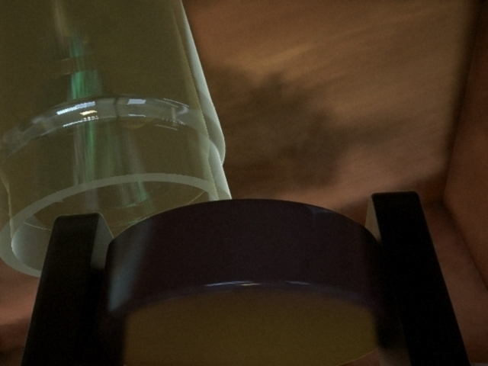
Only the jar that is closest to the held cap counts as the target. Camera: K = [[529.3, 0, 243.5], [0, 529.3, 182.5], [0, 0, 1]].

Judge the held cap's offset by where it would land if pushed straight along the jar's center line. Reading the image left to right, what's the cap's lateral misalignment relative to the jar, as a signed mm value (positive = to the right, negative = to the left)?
+17.8 mm
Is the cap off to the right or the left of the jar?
It's off to the right.
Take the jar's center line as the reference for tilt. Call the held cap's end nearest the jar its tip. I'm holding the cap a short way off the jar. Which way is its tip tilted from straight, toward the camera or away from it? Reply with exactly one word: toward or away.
away
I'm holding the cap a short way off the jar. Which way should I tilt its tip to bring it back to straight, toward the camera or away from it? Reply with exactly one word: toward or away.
toward
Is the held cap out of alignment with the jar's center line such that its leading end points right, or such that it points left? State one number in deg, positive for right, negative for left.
13
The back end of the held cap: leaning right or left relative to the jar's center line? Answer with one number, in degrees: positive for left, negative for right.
13
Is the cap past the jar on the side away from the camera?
No
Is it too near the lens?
Yes
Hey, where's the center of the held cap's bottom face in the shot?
(241, 270)
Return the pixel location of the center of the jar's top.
(122, 236)
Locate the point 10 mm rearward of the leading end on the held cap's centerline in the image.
(244, 331)
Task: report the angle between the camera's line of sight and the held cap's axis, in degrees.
66
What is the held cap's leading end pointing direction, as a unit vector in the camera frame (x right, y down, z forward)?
[-0.04, -0.83, 0.56]
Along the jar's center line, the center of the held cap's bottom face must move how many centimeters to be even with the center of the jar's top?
1.09 cm
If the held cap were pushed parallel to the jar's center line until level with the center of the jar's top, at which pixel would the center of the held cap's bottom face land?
(225, 210)
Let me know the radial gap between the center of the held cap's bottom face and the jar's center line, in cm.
1.78
